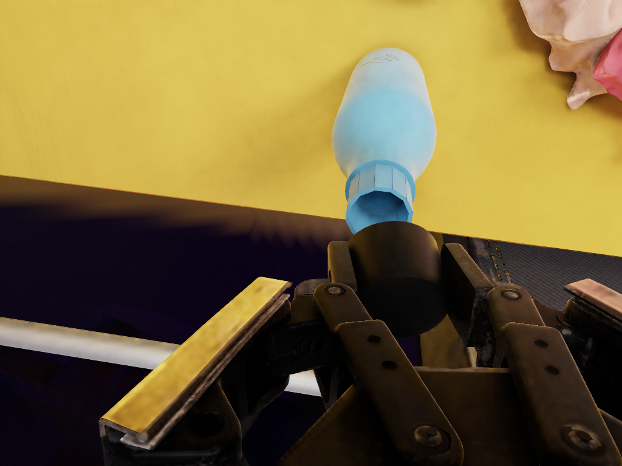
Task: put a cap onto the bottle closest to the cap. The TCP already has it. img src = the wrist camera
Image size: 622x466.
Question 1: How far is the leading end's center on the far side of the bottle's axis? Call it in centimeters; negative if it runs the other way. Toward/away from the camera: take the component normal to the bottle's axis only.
-0.49
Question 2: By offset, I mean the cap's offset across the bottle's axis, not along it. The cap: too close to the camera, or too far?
Too close
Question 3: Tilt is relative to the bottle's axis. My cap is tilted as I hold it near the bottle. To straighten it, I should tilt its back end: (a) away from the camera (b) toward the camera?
b
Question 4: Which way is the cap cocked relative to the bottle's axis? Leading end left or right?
Left
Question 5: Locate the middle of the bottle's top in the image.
(378, 216)
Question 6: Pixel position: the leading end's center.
(389, 256)
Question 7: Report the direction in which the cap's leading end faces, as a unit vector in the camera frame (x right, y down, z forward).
[0.01, -0.68, 0.73]
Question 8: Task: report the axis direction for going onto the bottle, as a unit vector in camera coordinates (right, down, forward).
[0.14, -0.54, 0.83]
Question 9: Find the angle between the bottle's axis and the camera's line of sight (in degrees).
31°
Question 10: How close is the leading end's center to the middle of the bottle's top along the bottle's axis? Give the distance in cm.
3.89 cm
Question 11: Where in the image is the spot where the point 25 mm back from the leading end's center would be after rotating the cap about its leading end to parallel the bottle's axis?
(389, 297)
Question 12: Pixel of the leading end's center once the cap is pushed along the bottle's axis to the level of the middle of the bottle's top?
(388, 207)
